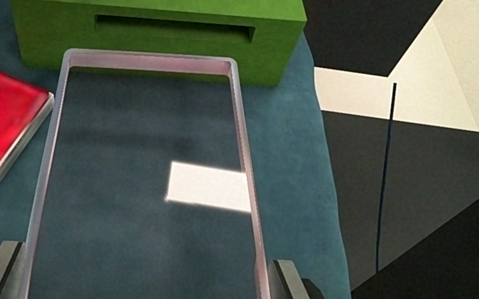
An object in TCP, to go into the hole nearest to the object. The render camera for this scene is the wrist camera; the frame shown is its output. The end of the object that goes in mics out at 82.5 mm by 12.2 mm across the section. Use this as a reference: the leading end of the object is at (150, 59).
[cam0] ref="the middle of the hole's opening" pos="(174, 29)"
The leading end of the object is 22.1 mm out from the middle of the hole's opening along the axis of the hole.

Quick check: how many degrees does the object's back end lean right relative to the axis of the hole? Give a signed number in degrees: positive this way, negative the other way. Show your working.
Leading end at (150, 59)
50 mm back along its center line: (148, 149)
If it were straight, that would be at (145, 149)
The difference has a component of 2.6 px right
At about 2.4 px/mm, that's 2.6 / 2.4 = 1.1 mm
Its back end leans asin(1.1 / 50) = 1° that way, so its leading end points left
=> 1
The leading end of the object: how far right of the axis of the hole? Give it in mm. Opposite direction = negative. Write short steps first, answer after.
Leading end at (150, 59), hole at (174, 29)
Gap along the axis ≈ 22.1 mm
Pushed straight in, it lands at (152, 27)
Its miss has a component of 22.0 px left
Scale that way ≈ 1.92 px/mm
Offset = 22.0 / 1.92 = 11.5 mm
=> -11.5
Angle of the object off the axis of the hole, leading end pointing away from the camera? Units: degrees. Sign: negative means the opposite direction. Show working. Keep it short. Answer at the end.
Leading end at (150, 59)
50 mm back along its center line: (148, 149)
If it were straight, that would be at (145, 149)
The difference has a component of 0.5 px toward the camera
At about 1.24 px/mm, that's 0.5 / 1.24 = 0.4 mm
Its back end leans asin(0.4 / 50) = 0° that way
=> 0
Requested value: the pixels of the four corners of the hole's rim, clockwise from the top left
(94, 13), (256, 26), (250, 44), (94, 31)
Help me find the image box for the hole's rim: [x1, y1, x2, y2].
[94, 13, 256, 44]
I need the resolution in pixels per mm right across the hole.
1.9
